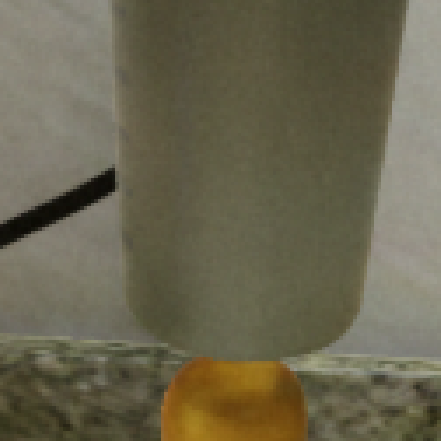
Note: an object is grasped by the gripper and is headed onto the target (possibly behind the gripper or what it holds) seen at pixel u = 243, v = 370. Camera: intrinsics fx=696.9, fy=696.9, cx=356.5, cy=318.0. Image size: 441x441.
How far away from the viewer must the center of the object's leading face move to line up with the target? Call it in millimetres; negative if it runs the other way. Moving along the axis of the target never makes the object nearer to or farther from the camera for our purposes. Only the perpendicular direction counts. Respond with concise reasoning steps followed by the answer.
Leading end at (245, 300), target at (243, 370)
Gap along the axis ≈ 18.7 mm
Pushed straight on, it lands at (240, 370)
Its miss has a component of 0.2 px toward the viewer
Scale that way ≈ 2.28 px/mm
Offset = 0.2 / 2.28 = 0.1 mm
So: +0.1
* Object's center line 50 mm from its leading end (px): (257, 73)
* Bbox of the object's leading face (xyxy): [128, 250, 355, 366]
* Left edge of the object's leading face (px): (129, 293)
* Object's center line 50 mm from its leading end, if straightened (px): (261, 70)
